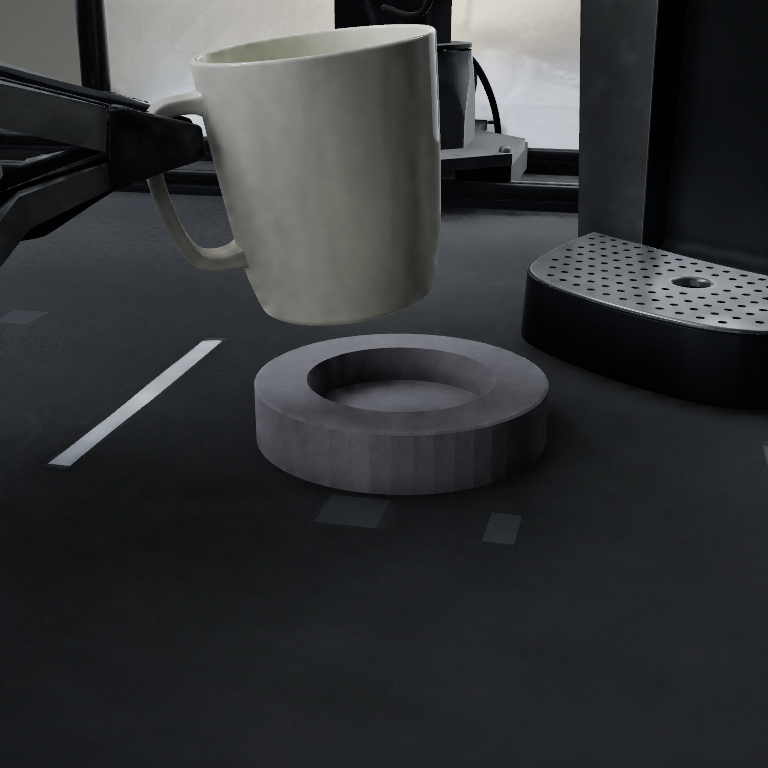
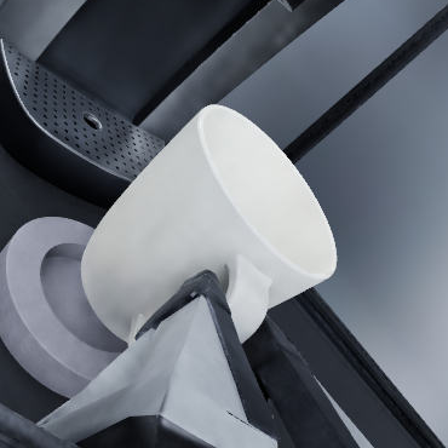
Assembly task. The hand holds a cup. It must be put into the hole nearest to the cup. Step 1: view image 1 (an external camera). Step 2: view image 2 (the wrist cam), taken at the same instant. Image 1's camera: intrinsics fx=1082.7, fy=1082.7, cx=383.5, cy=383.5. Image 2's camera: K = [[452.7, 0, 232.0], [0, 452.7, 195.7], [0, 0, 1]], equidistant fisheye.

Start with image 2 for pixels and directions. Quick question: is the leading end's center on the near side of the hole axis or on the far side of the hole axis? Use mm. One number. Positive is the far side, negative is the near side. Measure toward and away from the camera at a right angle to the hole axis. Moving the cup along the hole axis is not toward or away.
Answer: -18.2
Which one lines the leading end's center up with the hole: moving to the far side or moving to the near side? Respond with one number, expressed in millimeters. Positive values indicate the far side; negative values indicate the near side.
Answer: +18.2
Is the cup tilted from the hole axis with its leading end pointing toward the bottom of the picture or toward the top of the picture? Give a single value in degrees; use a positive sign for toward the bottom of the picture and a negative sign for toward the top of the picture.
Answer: -4
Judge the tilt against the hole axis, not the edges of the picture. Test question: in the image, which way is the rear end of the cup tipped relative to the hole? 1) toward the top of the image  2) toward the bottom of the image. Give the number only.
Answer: 2
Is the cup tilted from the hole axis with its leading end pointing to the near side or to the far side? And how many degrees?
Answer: far side, 7°
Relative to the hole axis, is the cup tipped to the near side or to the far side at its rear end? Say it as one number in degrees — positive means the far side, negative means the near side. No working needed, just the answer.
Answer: -7
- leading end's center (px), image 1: (347, 297)
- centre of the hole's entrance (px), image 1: (401, 377)
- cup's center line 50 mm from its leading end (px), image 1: (328, 156)
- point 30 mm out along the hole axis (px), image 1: (401, 299)
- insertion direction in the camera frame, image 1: [0.00, 0.94, 0.35]
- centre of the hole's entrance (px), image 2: (95, 295)
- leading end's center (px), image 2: (132, 291)
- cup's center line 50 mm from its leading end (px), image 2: (206, 236)
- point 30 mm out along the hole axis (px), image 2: (129, 264)
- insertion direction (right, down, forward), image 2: [-0.71, 0.63, 0.30]
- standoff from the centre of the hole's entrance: 33.1 mm
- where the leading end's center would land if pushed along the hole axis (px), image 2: (93, 325)
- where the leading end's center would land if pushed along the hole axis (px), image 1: (348, 385)
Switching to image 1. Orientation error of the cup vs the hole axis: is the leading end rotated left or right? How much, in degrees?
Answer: right, 7°
